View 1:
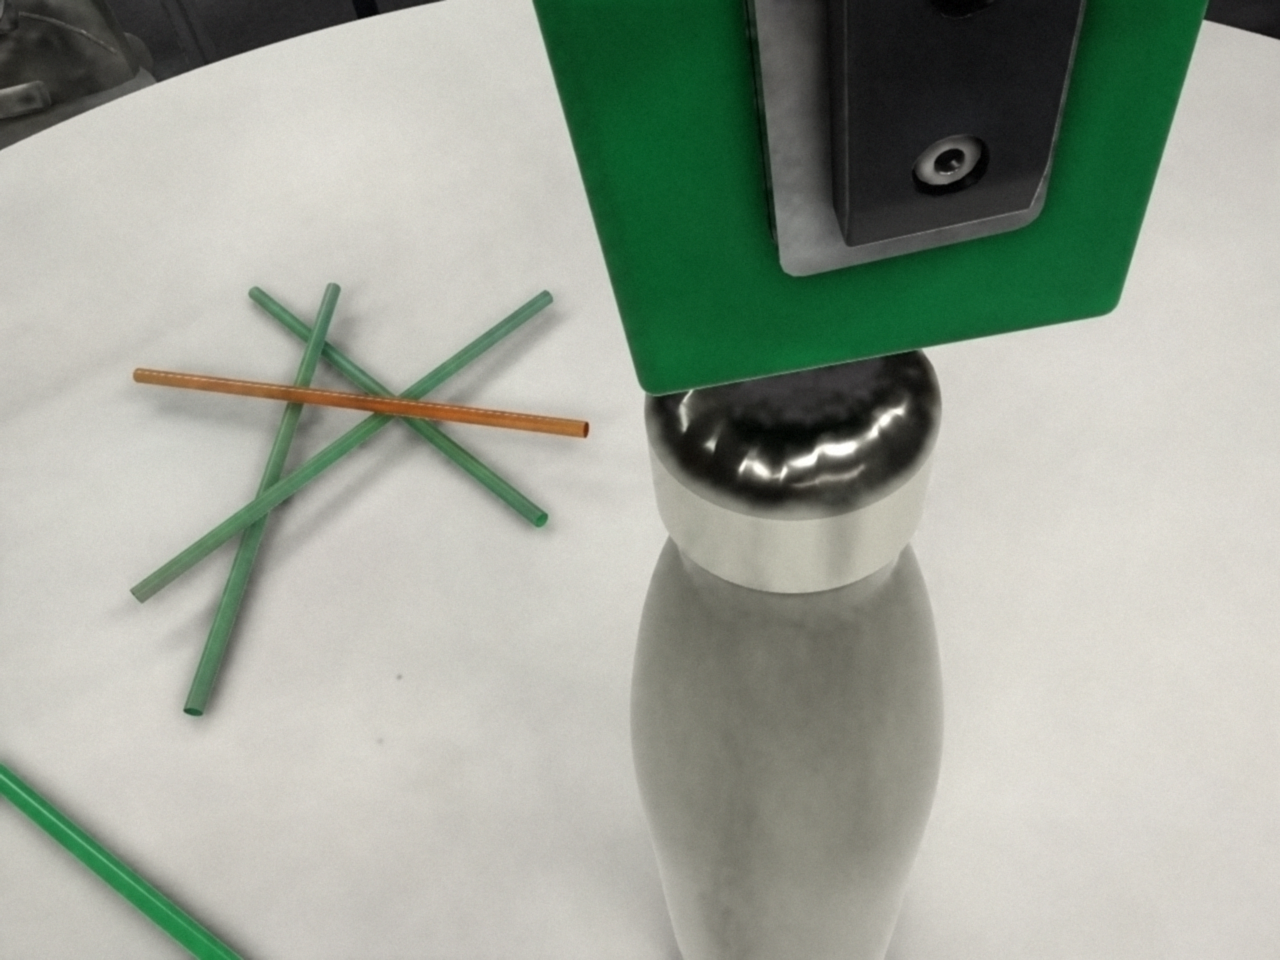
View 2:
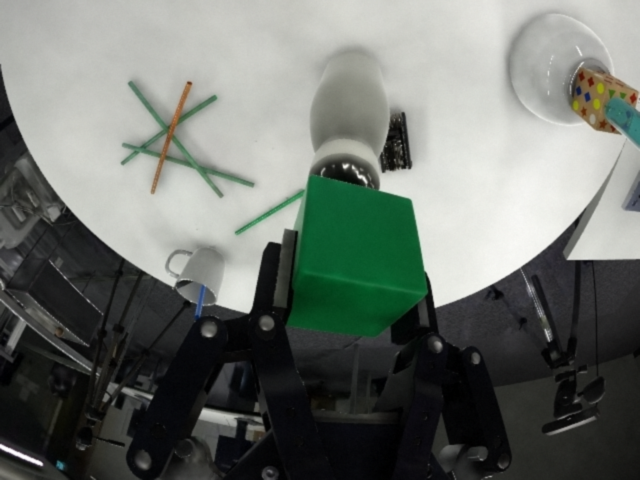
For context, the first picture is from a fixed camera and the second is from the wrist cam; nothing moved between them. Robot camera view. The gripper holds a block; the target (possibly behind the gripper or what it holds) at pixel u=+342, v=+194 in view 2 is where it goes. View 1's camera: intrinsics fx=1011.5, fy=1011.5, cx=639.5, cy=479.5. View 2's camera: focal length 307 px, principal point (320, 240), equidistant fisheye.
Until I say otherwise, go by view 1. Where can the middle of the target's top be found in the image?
(791, 356)
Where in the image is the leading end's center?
(831, 210)
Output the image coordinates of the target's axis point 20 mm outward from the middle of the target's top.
(794, 238)
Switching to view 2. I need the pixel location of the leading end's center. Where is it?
(346, 220)
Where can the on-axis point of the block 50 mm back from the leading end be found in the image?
(345, 312)
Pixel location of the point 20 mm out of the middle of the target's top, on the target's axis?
(340, 217)
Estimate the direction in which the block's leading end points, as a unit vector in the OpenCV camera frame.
[0.05, -0.79, 0.61]
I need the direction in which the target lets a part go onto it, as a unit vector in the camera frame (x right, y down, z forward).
[0.11, -0.72, 0.69]
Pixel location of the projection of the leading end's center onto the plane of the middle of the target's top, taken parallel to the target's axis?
(348, 190)
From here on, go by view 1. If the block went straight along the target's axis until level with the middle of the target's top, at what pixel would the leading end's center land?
(823, 363)
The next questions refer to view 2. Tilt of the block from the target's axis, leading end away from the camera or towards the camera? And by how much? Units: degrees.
Towards, 6°
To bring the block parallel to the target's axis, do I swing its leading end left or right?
Right
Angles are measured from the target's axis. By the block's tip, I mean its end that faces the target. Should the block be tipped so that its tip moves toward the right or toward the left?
Its tip should move toward the right.
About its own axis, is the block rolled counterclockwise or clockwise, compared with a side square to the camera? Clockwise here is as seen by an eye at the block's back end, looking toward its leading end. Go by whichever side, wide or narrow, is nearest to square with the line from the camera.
Clockwise
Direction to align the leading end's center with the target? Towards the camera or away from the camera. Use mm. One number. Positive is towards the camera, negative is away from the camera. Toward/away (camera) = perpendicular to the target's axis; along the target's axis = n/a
-3.3
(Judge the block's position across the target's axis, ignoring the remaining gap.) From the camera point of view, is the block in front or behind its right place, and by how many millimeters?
In front, 3.3 mm
